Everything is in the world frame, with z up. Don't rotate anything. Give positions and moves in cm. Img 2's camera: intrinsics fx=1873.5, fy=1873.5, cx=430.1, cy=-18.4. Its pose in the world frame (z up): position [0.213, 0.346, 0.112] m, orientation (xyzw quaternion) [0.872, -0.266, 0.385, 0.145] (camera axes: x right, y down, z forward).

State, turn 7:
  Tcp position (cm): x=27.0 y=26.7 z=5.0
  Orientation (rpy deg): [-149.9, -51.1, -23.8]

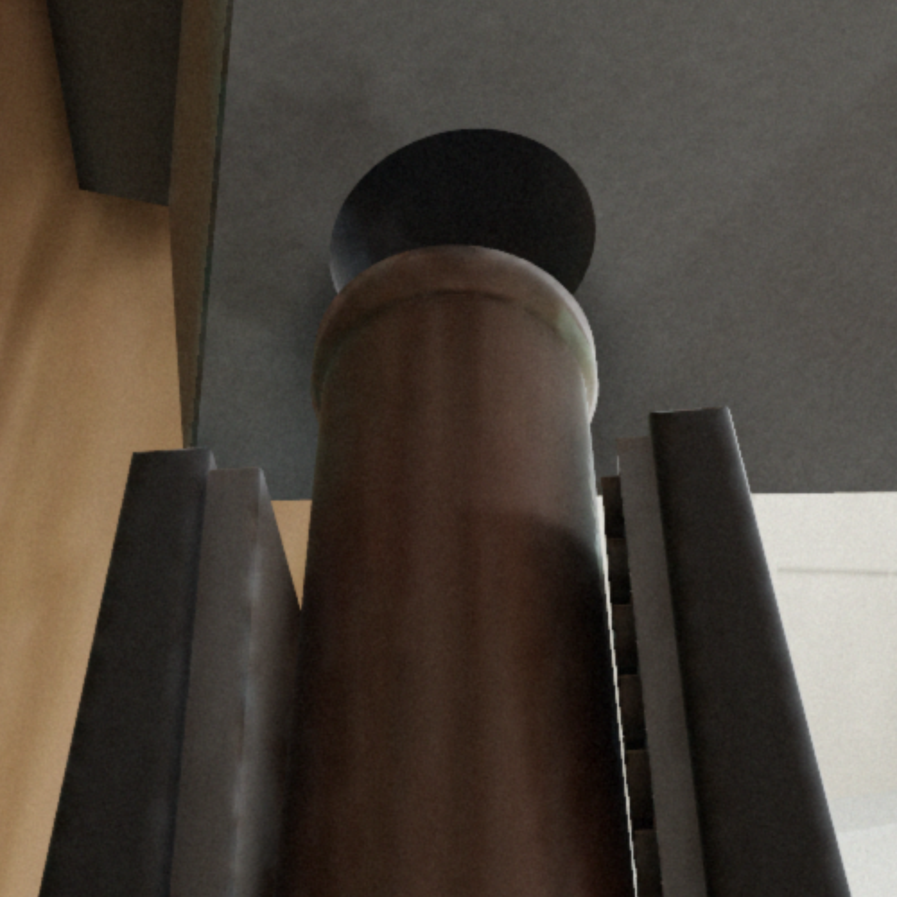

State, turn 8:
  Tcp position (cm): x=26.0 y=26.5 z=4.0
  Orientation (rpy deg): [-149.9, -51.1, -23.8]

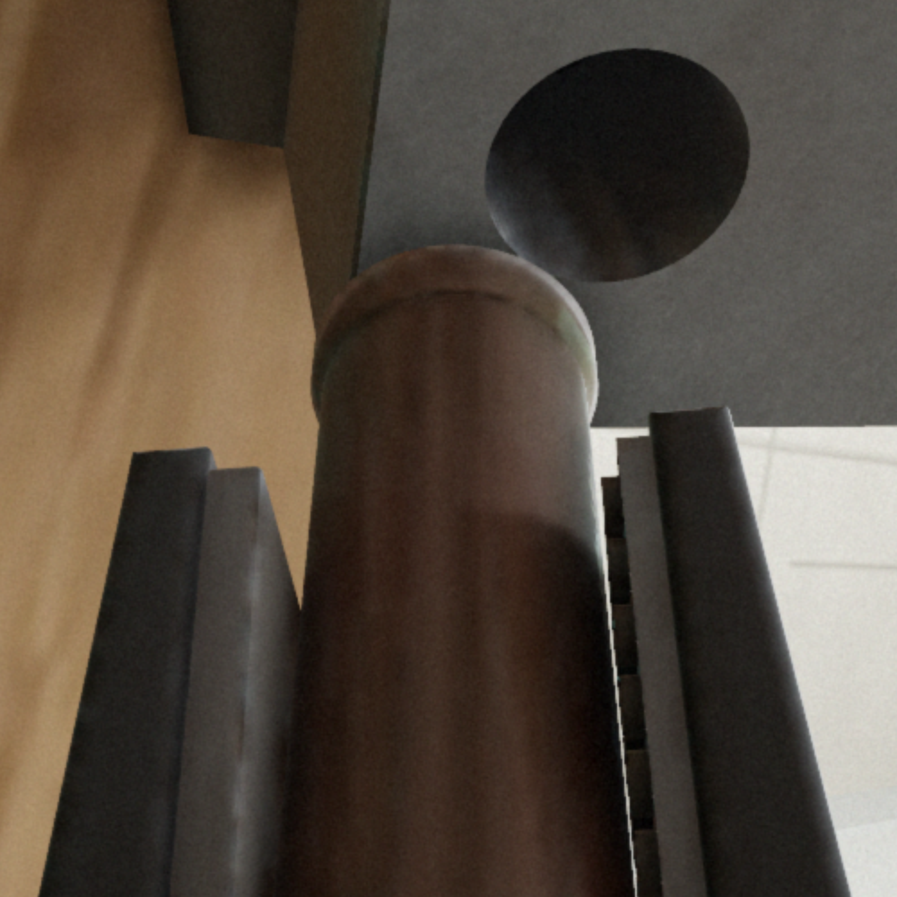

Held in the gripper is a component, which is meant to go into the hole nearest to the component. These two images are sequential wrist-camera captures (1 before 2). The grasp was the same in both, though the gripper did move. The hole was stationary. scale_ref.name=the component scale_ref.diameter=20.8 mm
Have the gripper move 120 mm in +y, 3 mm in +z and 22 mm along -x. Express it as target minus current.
x=-2.2 y=12.0 z=0.3
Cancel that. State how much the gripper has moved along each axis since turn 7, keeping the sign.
x=-1.0 y=-0.2 z=-1.0
